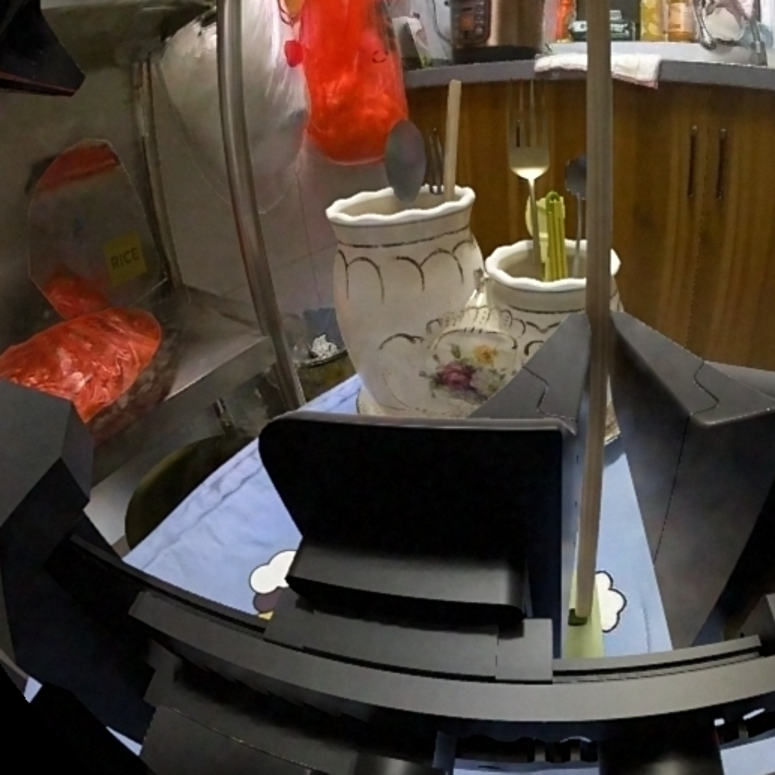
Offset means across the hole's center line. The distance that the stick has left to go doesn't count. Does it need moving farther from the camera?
No.

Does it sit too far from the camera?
Yes.

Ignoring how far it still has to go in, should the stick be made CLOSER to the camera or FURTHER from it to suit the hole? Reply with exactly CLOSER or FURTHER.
CLOSER

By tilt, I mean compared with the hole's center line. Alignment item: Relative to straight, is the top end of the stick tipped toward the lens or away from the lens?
The top end is tipped 4° away from the lens.

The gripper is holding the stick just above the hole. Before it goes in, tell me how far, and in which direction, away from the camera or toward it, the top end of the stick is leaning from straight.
4 degrees, away from the camera

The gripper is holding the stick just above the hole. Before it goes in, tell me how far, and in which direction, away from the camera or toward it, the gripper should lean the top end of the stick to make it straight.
4 degrees, toward the camera

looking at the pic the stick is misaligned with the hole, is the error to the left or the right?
to the right
